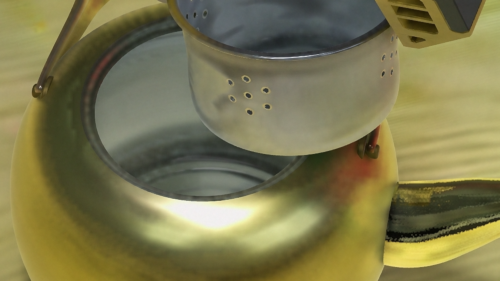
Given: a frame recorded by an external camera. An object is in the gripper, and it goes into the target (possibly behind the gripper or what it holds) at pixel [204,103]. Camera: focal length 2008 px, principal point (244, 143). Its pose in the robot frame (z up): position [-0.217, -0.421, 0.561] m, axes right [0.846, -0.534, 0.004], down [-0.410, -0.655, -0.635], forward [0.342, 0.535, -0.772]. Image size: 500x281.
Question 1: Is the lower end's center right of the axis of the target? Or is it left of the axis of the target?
right
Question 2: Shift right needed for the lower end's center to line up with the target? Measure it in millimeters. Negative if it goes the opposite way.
-29
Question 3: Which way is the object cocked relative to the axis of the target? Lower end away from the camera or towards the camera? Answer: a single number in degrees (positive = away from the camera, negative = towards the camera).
-11.9
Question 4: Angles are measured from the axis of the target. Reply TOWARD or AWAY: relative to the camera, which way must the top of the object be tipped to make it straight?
TOWARD
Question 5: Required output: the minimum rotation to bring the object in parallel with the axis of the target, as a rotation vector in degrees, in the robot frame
[12, -3, 0]
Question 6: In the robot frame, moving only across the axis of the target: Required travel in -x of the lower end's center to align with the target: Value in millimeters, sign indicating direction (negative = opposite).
19
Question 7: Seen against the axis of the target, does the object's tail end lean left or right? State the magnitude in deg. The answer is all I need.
left, 4.4 deg
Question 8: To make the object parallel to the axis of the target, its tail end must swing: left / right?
right
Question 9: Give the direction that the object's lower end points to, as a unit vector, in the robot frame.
[-0.05, -0.21, -0.98]
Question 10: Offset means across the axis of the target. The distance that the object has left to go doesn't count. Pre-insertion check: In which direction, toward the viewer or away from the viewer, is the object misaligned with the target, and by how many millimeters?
Toward the viewer, 11 mm
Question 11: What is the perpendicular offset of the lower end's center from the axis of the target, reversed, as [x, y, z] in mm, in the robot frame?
[-18.6, 24.7, 0.0]
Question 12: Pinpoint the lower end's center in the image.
(295, 98)
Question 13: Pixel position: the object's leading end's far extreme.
(296, 41)
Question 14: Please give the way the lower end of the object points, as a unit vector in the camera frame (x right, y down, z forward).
[0.07, 0.78, 0.62]
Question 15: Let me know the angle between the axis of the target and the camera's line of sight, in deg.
40.6 deg
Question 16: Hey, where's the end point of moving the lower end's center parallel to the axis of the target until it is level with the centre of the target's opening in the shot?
(294, 130)
